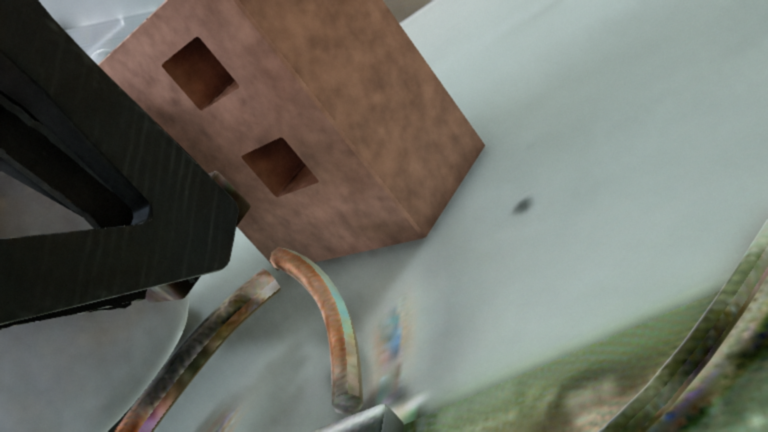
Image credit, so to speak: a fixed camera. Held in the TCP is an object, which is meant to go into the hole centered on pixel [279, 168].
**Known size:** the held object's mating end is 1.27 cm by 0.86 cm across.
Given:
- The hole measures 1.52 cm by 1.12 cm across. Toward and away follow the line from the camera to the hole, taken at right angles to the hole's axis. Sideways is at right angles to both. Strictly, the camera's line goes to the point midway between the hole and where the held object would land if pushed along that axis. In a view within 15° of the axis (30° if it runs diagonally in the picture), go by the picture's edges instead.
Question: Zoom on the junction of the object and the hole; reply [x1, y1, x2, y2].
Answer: [180, 40, 420, 280]
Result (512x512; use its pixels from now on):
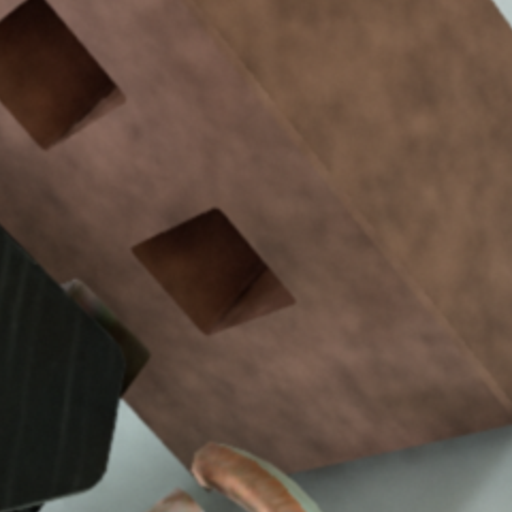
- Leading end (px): (79, 327)
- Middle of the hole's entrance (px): (211, 274)
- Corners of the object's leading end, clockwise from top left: (5, 303), (82, 274), (157, 352), (78, 374)
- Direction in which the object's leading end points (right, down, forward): [0.43, -0.72, 0.55]
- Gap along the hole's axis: 16.3 mm
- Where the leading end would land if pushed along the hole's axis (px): (194, 206)
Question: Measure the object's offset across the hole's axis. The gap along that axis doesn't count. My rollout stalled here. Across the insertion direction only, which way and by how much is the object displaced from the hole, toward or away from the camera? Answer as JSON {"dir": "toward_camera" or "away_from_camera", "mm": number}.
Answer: {"dir": "toward_camera", "mm": 6.3}
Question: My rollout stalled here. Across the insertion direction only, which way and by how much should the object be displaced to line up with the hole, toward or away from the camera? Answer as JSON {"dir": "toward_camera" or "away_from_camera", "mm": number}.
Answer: {"dir": "away_from_camera", "mm": 6.3}
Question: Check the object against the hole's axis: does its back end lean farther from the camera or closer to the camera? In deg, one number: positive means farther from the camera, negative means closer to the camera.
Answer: +1.0
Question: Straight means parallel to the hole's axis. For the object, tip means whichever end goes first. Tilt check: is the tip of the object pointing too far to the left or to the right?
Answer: left
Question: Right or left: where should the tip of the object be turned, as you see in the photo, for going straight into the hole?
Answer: right
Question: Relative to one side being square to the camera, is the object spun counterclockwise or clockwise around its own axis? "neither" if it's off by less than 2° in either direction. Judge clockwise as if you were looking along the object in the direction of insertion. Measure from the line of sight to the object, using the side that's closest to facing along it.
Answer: Clockwise
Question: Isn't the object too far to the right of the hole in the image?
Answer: No
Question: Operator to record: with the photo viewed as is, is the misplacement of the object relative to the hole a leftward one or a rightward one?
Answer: Leftward
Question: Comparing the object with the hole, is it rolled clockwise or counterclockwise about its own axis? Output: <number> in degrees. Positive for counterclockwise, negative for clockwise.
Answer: -2.7
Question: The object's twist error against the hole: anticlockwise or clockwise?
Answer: The twist error is clockwise.
